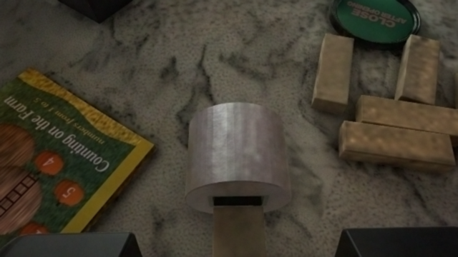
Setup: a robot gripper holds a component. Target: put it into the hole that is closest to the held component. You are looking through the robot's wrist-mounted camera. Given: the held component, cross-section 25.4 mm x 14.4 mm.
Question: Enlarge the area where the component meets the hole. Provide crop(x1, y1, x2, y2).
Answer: crop(170, 137, 290, 257)
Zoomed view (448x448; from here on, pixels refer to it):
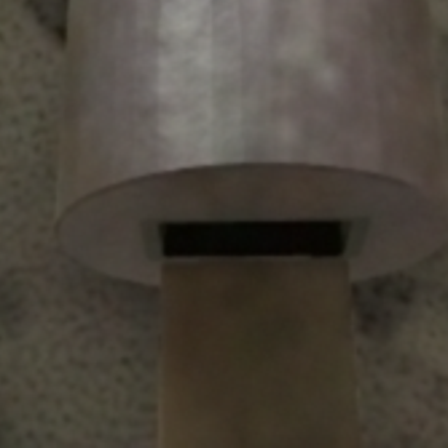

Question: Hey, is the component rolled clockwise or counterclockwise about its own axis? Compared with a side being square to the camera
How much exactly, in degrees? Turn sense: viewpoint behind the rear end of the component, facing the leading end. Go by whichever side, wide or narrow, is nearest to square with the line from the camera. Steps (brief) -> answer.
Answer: Across its leading end, its midline runs from [164, 275] to [346, 270]
Square to the camera, that would run from [164, 274] to [346, 270]
So it's rolled about 1° counterclockwise
Answer: 1° counterclockwise

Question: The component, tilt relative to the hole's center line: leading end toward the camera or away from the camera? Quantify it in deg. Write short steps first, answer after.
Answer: If it were straight, the component would be seen about 74° from end-on
It's seen about 73° from end-on
Its rear end leans 74 - 73 = 1° toward the camera, so its leading end points away from the camera
Answer: 1° away

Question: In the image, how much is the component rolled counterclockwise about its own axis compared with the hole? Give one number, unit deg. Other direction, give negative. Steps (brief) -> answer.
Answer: Across its leading end, its midline runs from [164, 275] to [346, 270]
Matched to the hole, that would run from [164, 274] to [346, 271]
So it's rolled about 2° counterclockwise
Answer: 2

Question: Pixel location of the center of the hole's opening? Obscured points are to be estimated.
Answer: [254, 239]

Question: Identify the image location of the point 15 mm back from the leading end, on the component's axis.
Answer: [258, 384]

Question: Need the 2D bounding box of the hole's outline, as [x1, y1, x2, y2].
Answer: [157, 220, 353, 257]

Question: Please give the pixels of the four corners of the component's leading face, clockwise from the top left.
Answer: [160, 259], [349, 254], [344, 285], [168, 289]

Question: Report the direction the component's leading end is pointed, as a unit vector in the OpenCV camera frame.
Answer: [-0.01, -0.85, 0.52]

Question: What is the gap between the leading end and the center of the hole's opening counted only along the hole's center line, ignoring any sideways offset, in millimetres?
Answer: 5.7

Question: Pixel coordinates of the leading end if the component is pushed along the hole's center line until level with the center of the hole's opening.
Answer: [254, 233]
